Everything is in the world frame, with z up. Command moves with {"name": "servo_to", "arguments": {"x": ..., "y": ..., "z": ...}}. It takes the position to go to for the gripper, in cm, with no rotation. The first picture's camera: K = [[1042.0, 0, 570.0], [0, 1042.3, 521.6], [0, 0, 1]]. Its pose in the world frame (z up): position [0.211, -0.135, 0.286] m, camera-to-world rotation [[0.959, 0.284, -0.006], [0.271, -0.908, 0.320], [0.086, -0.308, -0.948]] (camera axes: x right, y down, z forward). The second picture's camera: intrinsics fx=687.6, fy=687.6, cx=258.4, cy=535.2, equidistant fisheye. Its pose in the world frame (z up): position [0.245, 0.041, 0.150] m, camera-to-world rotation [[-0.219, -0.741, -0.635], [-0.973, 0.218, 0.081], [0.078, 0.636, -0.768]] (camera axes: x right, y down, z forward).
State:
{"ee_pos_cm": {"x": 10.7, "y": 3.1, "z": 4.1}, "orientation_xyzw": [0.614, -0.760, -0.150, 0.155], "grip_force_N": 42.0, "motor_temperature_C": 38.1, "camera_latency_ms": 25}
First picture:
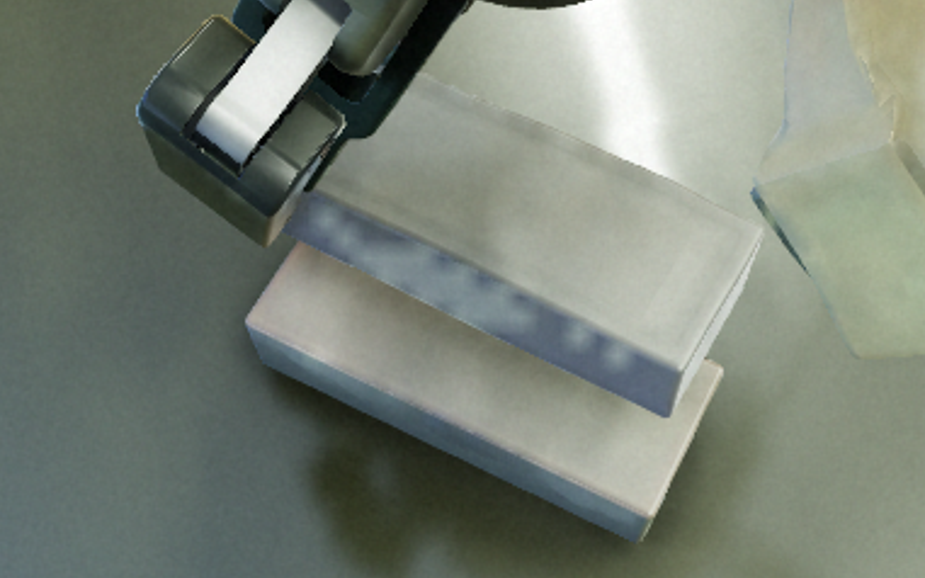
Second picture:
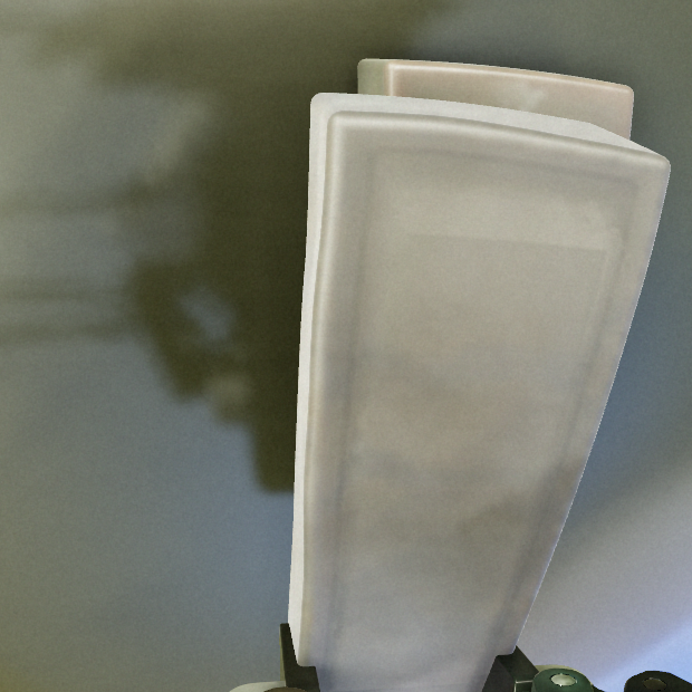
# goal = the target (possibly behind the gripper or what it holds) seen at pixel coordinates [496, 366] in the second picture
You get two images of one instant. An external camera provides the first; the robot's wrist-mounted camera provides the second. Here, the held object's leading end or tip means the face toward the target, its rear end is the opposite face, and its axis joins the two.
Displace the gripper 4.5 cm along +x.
{"name": "servo_to", "arguments": {"x": 15.2, "y": 3.1, "z": 4.1}}
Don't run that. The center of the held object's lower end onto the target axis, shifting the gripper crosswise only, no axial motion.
{"name": "servo_to", "arguments": {"x": 11.3, "y": 0.9, "z": 4.1}}
